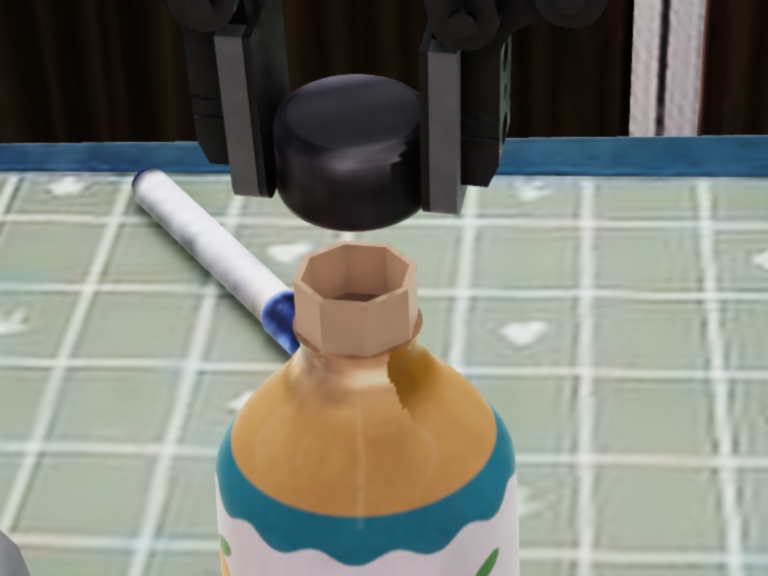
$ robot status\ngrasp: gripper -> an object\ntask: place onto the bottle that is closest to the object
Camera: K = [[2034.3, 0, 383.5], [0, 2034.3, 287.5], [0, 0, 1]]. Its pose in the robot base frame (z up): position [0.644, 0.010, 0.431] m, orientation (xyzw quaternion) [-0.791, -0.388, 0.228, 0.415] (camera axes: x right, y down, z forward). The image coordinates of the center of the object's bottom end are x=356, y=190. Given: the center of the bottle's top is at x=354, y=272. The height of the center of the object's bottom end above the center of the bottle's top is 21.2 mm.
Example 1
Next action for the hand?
Swing the object's upper end 4° away from the viewer, pivoting on its bottom. Move the object 1.2 mm to the left and 4.6 mm away from the viewer. Then guide it straight on.

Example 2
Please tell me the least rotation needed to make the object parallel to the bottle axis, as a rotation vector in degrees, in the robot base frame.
[-1, -4, 0]

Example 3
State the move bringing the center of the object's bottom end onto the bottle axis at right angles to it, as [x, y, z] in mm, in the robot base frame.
[-4.5, 1.6, 0.0]

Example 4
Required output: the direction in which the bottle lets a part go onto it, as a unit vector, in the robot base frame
[0.00, 0.00, -1.00]

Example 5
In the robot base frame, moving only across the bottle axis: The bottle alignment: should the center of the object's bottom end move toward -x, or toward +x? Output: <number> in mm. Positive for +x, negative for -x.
-4.5

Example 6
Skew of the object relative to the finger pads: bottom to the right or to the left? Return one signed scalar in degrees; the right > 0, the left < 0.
-1

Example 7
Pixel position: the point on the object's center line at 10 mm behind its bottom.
x=354, y=146

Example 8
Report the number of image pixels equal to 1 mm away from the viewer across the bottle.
2.8

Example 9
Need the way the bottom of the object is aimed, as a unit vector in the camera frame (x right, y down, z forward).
[0.02, 0.80, 0.60]

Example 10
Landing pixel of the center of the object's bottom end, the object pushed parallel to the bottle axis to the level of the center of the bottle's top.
x=361, y=284

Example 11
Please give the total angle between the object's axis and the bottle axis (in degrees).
4°
